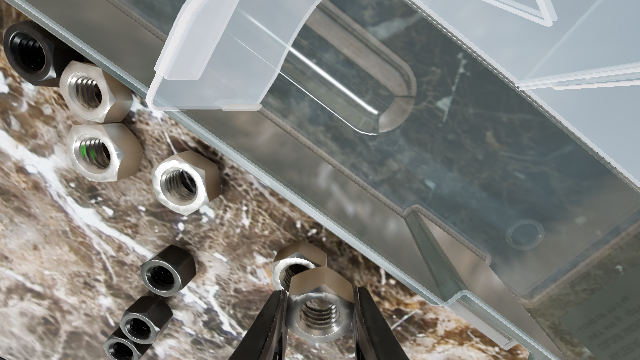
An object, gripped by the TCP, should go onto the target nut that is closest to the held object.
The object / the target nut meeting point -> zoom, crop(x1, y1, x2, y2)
crop(230, 170, 420, 360)
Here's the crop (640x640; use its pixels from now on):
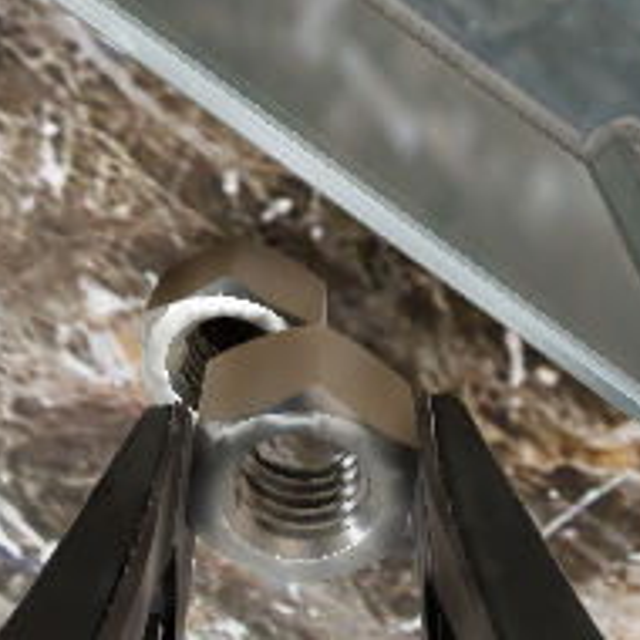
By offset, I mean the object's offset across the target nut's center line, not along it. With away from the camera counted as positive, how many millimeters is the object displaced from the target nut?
-3.6 mm
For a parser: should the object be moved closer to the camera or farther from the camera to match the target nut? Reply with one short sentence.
It should be moved farther from the camera.
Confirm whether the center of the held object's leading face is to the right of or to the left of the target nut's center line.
Right
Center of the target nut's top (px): (228, 370)
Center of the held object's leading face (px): (302, 412)
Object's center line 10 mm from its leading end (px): (300, 480)
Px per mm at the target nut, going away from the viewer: 6.4
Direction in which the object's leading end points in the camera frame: [0.02, -0.30, 0.95]
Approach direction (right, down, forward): [0.11, -0.28, 0.95]
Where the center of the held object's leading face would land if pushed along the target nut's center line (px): (309, 366)
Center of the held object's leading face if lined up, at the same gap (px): (215, 415)
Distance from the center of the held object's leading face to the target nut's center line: 1.07 cm
